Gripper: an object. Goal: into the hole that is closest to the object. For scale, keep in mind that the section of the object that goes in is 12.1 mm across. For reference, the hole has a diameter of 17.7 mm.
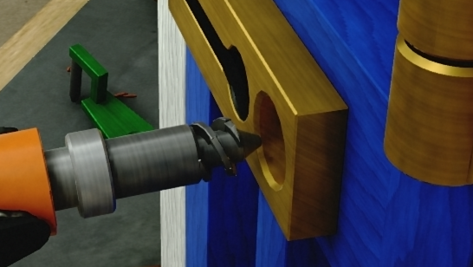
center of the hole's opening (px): [270, 140]
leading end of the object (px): [260, 140]
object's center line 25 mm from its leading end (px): [138, 163]
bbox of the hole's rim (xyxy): [256, 95, 286, 185]
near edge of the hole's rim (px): [284, 138]
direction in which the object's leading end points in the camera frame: [0.98, -0.18, 0.05]
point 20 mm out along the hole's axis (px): [170, 154]
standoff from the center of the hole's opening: 0.9 mm
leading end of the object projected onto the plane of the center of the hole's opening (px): [265, 139]

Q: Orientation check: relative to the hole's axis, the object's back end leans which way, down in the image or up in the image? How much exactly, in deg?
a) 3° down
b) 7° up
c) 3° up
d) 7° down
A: a

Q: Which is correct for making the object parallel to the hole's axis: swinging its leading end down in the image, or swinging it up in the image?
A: down

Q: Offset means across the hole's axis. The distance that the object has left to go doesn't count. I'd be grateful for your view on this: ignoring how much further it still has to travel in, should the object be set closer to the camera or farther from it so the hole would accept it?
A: closer

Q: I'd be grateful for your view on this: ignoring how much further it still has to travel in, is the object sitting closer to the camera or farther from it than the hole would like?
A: farther

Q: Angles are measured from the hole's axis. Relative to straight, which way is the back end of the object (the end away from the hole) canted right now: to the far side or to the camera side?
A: Far side
